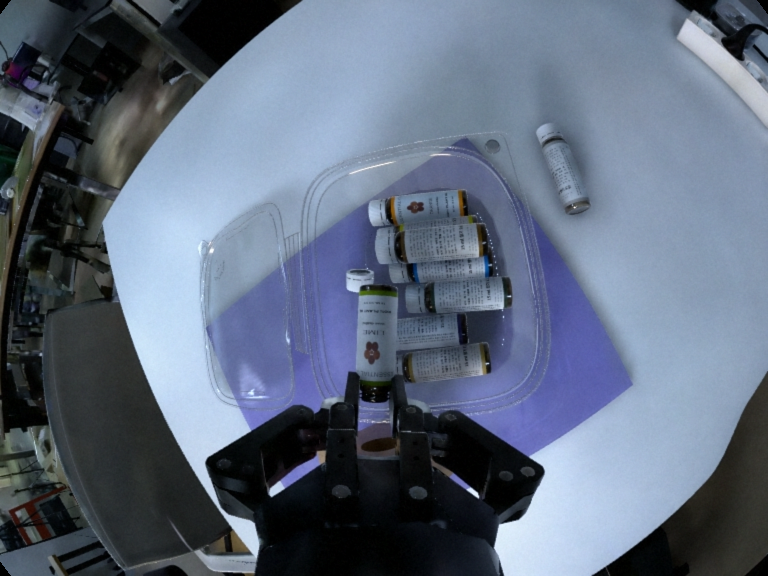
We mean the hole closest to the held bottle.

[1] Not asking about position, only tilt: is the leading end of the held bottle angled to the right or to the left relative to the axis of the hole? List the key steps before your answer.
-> Leading end at [374, 400]
50 mm back along its center line: [377, 319]
If it were straight, that would be at [361, 320]
The difference has a component of 15.7 px to the right
At about 1.64 px/mm, that's 15.7 / 1.64 = 9.6 mm
Its rear end leans asin(9.6 / 50) = 11° that way, so its leading end points to the left
So: left
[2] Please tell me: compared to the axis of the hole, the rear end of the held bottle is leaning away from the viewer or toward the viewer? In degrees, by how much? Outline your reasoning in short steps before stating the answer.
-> If it were straight, the held bottle would be seen about 80° from end-on
It's seen about 77° from end-on
Its rear end leans 80 - 77 = 3° toward the viewer, so its leading end points away from the viewer
So: toward, 3°
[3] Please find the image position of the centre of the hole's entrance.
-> [381, 444]
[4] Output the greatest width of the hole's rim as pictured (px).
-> 43 px
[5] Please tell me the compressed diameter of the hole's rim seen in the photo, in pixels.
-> 13 px
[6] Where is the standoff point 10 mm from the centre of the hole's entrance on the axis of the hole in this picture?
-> [379, 429]
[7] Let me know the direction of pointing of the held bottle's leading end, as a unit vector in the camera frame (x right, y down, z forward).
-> [-0.04, 0.99, -0.12]
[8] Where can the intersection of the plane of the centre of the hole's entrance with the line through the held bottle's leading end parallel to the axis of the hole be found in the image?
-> [382, 446]
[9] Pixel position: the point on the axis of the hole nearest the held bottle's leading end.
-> [374, 398]
